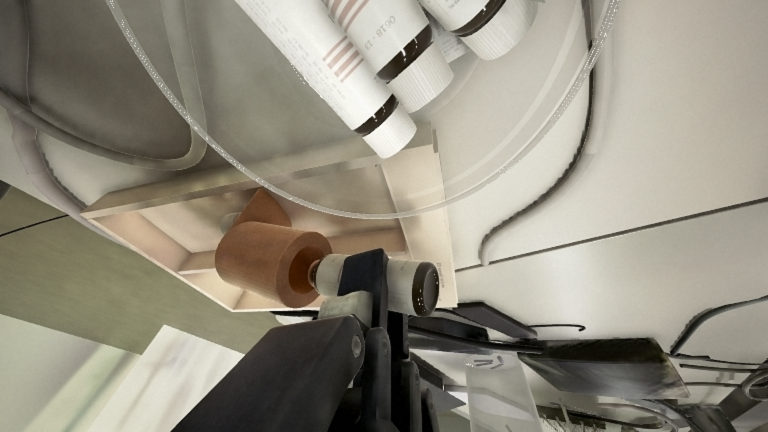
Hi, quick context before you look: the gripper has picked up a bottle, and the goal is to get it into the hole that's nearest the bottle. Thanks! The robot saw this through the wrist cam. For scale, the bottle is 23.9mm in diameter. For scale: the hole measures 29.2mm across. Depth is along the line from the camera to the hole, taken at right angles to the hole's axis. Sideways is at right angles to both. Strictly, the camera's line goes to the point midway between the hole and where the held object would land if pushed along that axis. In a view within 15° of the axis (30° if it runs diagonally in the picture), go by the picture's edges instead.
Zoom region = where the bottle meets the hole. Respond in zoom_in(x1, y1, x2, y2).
zoom_in(240, 160, 500, 420)
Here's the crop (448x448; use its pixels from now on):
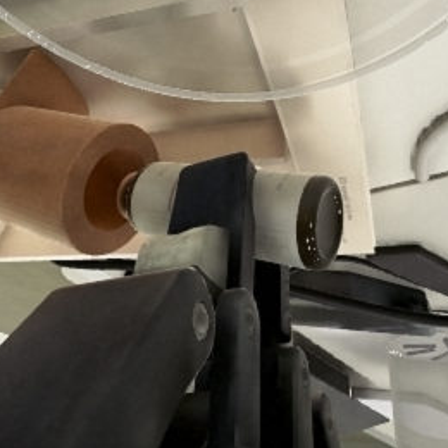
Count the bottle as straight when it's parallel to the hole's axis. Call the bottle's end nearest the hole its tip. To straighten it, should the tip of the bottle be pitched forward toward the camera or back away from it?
The tip should be pitched forward toward the camera.
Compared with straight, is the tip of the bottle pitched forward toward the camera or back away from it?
The tip is pitched back away from the camera.
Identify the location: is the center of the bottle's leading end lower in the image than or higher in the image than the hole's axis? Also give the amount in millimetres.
Lower, 0.6 mm
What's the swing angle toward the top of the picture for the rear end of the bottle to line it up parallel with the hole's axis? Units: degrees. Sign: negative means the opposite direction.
-5
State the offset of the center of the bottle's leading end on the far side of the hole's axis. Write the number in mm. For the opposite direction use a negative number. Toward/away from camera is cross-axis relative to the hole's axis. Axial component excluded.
0.9
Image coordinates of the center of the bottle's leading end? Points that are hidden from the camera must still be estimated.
[135, 195]
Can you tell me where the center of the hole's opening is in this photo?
[117, 188]
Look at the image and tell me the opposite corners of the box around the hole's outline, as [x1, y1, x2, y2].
[83, 146, 146, 231]
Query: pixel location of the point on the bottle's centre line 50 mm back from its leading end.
[261, 213]
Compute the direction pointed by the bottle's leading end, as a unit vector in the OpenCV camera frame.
[-0.85, 0.02, 0.53]
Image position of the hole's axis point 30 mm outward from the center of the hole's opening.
[187, 207]
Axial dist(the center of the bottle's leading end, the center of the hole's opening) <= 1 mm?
No
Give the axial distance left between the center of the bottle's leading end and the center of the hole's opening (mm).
7.6 mm
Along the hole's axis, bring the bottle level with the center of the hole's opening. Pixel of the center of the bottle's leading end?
[118, 190]
